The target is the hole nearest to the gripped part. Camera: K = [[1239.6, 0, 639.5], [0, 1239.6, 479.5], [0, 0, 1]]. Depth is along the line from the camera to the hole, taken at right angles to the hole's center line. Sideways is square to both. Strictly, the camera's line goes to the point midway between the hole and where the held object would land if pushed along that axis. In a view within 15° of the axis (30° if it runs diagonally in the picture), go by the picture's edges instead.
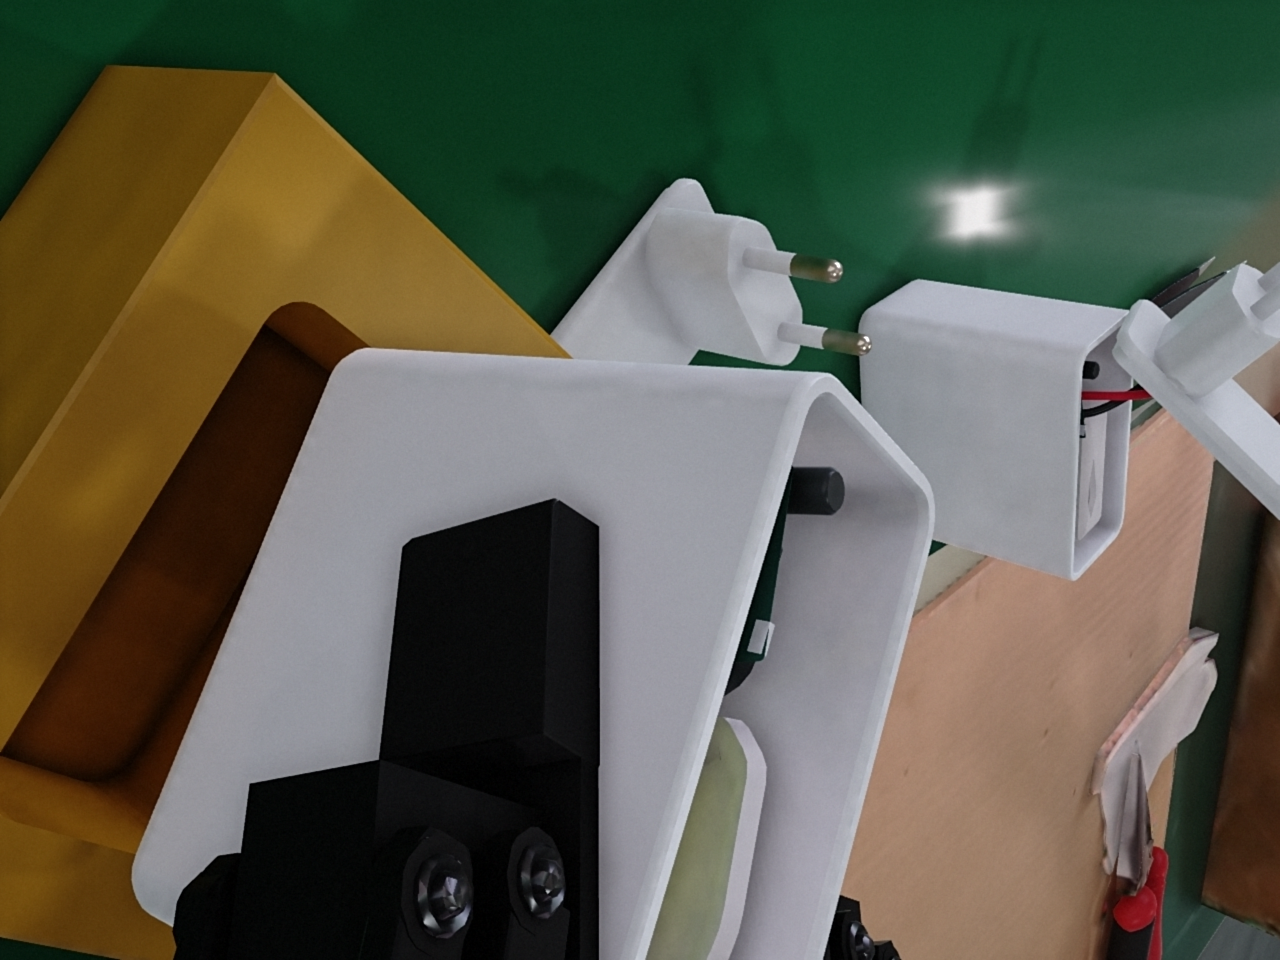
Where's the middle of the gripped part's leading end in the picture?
(339, 643)
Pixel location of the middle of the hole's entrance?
(252, 591)
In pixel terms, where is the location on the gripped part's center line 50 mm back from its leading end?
(734, 751)
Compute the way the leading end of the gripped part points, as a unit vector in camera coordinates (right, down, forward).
[-0.80, -0.10, 0.59]
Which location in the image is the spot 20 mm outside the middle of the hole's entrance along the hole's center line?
(356, 647)
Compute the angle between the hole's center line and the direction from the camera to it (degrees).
37 deg
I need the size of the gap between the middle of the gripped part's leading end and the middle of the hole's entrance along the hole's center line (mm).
16.8 mm
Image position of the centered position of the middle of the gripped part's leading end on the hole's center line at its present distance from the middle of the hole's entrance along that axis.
(338, 637)
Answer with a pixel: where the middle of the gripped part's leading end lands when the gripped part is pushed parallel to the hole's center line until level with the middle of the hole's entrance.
(254, 597)
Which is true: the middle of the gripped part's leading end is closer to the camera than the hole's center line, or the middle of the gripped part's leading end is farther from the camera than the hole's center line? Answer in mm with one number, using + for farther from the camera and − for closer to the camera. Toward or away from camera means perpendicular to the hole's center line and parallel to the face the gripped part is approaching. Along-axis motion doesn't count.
0.6
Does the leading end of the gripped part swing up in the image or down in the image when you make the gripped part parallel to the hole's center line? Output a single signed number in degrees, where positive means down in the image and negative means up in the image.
-9
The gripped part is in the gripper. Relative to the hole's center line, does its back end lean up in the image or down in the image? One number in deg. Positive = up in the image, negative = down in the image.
9
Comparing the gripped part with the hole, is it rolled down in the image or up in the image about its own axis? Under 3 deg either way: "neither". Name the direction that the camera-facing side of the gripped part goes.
Down
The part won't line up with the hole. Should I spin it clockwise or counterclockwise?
Spin it 4° clockwise.
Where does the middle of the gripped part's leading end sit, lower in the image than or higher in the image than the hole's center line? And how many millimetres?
Lower, 0.5 mm
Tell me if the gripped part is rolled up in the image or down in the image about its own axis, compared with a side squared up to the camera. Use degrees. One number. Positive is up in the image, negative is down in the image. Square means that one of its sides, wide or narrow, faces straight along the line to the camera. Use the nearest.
5
